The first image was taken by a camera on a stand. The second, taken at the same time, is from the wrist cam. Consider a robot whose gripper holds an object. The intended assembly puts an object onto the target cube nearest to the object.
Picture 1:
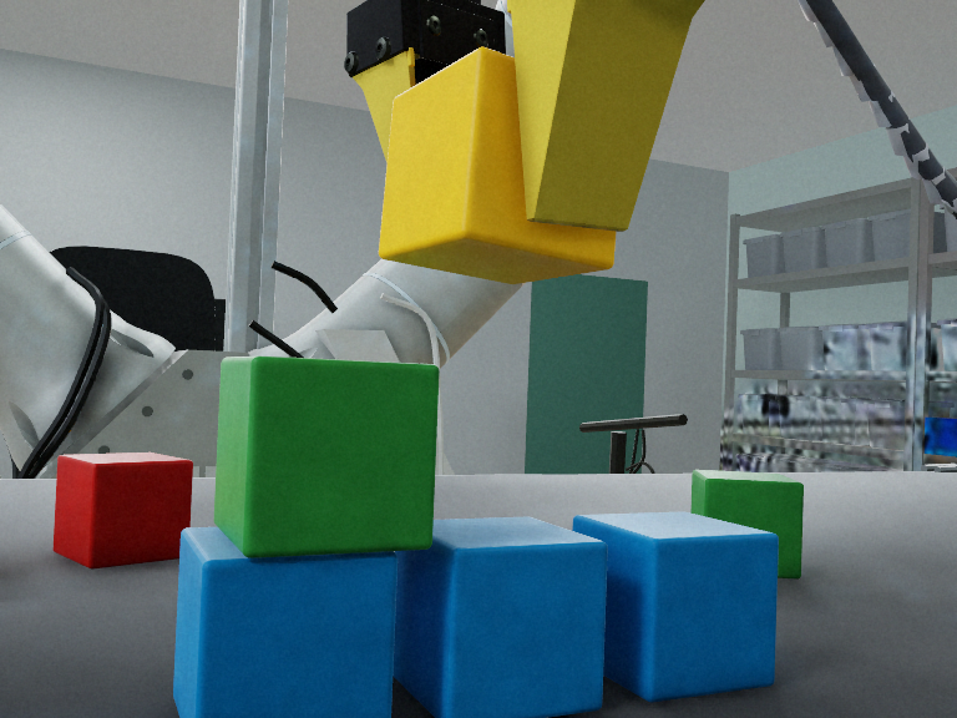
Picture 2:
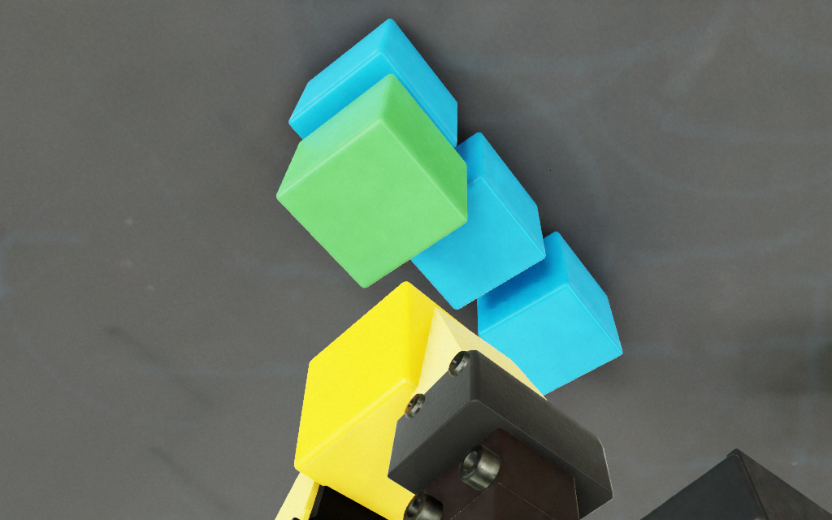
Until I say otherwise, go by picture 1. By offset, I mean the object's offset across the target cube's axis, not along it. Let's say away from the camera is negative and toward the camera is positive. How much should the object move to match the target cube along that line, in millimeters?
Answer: -13 mm
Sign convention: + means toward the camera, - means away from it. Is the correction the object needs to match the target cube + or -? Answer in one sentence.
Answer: The correction is -.
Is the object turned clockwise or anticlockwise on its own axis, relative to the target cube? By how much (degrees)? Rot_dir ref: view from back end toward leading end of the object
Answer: 8° anticlockwise
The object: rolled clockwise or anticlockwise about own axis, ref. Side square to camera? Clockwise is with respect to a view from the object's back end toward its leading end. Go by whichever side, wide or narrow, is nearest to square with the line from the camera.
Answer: Anticlockwise
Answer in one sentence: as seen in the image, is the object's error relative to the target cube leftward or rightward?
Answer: Its error is leftward.
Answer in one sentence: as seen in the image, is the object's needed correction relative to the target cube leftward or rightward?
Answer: Its needed correction is rightward.
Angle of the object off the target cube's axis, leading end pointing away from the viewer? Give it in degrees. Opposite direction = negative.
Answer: -3
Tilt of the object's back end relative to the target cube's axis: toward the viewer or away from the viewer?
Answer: Away
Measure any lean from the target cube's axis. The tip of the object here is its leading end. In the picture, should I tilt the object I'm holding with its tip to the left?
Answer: No
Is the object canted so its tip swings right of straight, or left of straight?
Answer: Left
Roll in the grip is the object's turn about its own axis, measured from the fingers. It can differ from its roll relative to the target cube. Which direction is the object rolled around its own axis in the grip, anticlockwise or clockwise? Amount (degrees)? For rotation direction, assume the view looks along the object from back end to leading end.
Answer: 7° clockwise
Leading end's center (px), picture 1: (492, 264)
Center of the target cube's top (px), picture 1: (497, 530)
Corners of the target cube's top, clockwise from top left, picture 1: (393, 519), (531, 515), (611, 542), (454, 549)
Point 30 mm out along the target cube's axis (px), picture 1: (503, 368)
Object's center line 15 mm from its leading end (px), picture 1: (499, 179)
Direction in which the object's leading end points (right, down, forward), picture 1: [-0.09, 0.99, -0.08]
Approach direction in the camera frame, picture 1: [-0.04, 1.00, -0.03]
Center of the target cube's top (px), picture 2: (468, 247)
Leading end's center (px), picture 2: (407, 359)
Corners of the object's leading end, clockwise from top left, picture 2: (307, 361), (405, 277), (507, 358), (408, 431)
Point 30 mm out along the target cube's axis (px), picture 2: (469, 313)
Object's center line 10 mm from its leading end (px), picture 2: (407, 392)
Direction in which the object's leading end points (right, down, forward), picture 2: [-0.01, -0.55, 0.84]
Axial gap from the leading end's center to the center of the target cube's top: 48 mm
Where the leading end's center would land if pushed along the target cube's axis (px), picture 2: (417, 246)
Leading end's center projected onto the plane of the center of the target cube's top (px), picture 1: (481, 542)
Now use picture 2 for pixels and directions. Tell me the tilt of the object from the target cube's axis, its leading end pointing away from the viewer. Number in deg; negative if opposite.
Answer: -2
